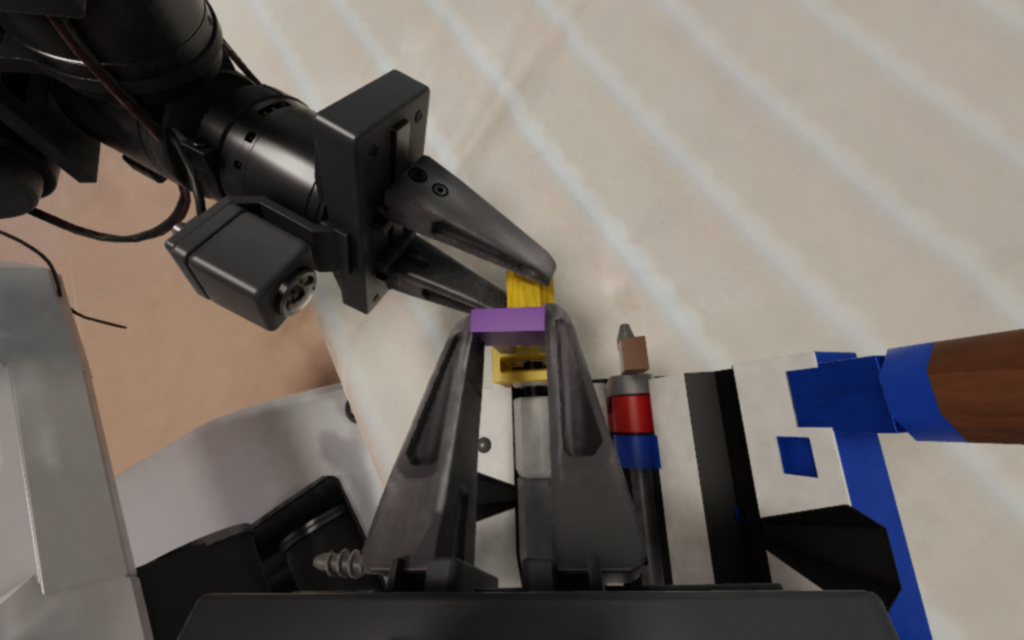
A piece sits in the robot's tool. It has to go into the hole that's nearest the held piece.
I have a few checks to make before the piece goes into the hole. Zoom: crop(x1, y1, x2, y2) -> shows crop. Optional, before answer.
crop(470, 290, 570, 390)
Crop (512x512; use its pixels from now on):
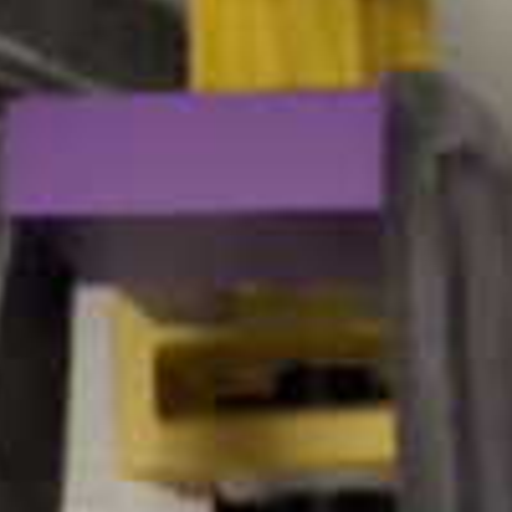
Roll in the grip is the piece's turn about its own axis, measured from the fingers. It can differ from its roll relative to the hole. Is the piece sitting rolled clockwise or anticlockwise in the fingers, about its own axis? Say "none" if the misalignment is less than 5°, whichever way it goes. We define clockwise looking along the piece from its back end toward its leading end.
clockwise
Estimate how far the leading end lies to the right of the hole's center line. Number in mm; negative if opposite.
0.9
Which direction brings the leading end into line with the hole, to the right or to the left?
left
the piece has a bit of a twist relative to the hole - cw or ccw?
cw
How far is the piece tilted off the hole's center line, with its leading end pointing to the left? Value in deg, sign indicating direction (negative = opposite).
-1
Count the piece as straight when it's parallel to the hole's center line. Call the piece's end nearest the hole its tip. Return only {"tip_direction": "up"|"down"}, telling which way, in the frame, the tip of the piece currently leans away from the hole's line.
{"tip_direction": "down"}
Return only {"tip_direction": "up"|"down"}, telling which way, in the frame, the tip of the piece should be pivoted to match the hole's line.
{"tip_direction": "up"}
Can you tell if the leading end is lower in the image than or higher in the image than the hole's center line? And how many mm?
4.9 mm higher
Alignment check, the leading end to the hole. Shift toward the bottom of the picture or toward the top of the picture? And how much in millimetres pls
4.9 mm down
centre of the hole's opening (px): [302, 376]
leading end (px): [306, 310]
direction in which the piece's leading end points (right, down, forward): [0.21, 0.30, 0.93]
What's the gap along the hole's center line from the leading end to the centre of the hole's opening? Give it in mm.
Unclear from nearly end-on: about 0 to 15 mm. A side view would help.
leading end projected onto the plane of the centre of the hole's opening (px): [312, 316]
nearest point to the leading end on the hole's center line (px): [296, 370]
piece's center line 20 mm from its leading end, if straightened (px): [264, 263]
